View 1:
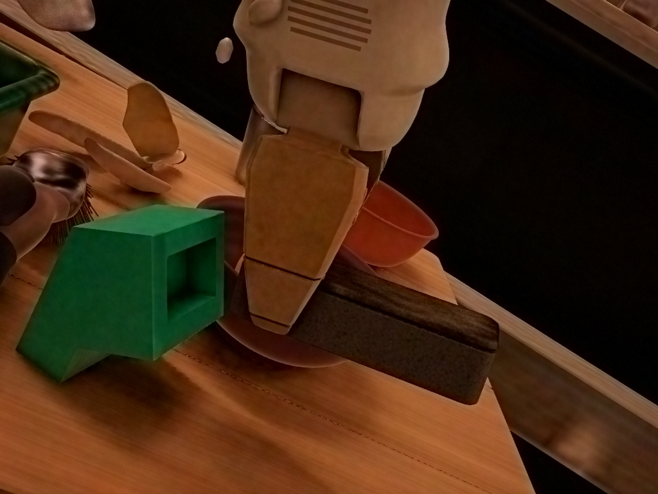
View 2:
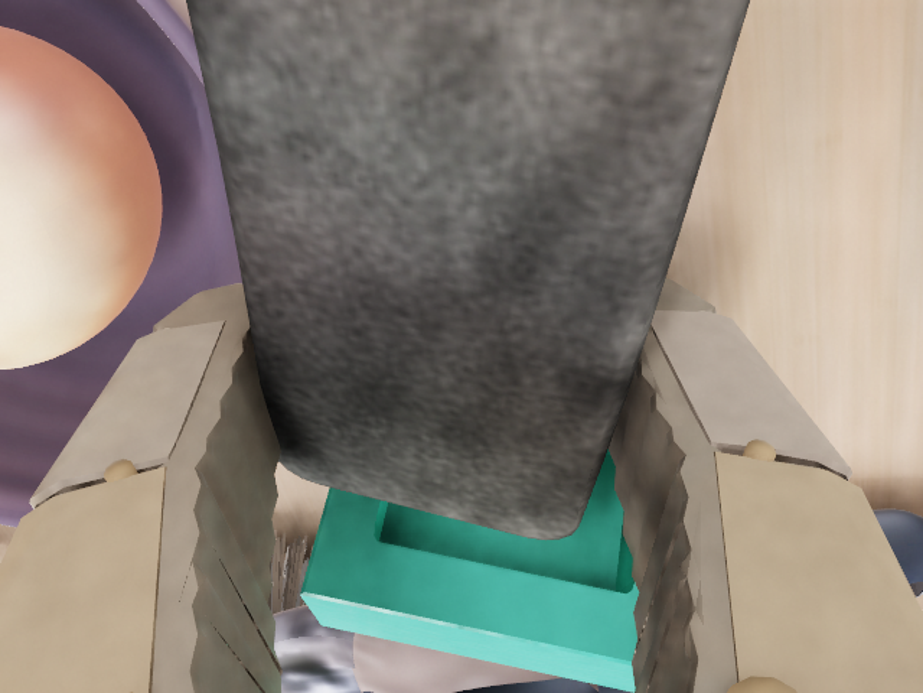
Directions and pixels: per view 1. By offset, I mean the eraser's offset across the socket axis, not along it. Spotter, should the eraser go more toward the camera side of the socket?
Yes
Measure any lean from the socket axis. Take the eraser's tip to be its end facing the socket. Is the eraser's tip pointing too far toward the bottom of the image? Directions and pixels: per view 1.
No
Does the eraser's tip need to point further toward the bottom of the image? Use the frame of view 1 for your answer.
Yes
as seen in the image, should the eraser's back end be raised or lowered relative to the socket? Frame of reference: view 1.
it should be raised.
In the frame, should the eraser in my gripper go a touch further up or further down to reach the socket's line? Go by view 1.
down
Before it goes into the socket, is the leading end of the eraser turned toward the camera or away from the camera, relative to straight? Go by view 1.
toward
